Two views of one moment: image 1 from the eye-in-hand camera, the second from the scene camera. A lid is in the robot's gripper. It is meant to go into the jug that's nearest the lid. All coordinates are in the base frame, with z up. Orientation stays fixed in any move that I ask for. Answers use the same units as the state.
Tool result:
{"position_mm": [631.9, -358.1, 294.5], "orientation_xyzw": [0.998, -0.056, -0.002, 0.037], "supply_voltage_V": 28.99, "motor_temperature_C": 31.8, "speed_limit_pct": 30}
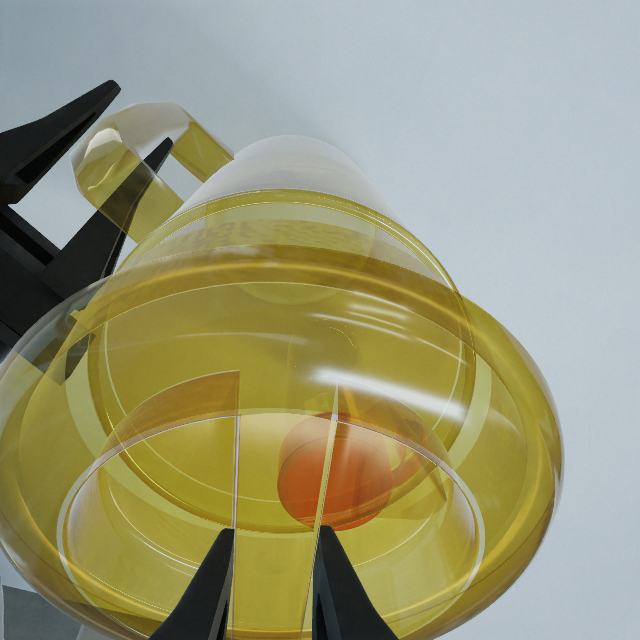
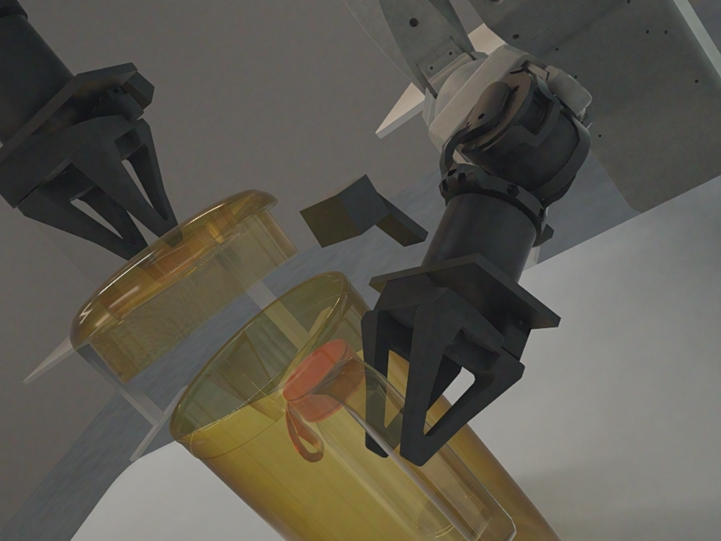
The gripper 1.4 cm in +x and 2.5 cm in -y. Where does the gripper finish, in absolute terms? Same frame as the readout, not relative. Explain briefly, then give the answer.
Now at [631.9, -358.1, 294.5]
Move by [14.0, -25.0, 0.0]
x: 631.9 + 14.0 = 645.9
y: -358.1 - 25.0 = -383.1
z: 294.5 + 0.0 = 294.5
Answer: [645.9, -383.1, 294.5]
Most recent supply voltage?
28.99 V
